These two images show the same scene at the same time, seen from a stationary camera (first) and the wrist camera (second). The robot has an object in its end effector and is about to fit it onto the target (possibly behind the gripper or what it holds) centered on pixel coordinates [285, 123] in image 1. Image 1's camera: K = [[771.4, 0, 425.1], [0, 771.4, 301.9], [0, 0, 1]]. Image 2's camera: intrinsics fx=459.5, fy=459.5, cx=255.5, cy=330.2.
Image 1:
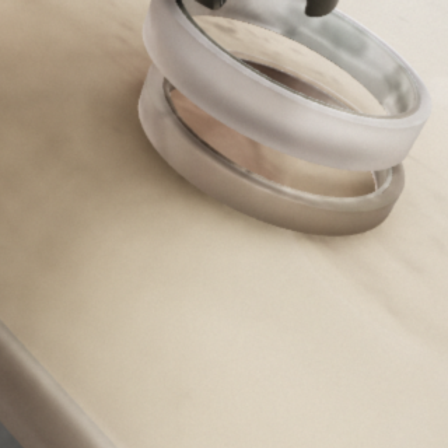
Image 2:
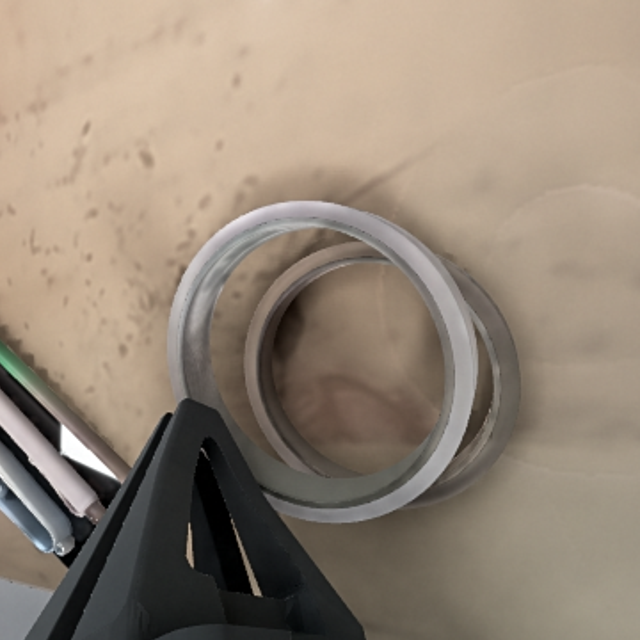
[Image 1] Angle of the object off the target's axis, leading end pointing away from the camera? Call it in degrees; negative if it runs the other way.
-1
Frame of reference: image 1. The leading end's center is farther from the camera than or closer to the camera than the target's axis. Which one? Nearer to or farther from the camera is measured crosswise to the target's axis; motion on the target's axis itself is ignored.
Farther
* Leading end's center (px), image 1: (285, 84)
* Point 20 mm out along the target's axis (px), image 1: (309, 69)
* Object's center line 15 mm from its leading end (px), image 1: (303, 44)
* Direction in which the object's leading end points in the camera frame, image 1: [-0.47, 0.71, 0.53]
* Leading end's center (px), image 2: (315, 357)
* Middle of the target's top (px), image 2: (362, 380)
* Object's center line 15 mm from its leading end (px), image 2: (296, 367)
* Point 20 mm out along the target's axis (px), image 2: (343, 398)
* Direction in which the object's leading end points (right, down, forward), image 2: [0.48, -0.15, 0.87]
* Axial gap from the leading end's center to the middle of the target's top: 6 mm
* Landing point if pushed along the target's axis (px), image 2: (321, 353)
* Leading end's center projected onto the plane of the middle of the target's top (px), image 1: (279, 99)
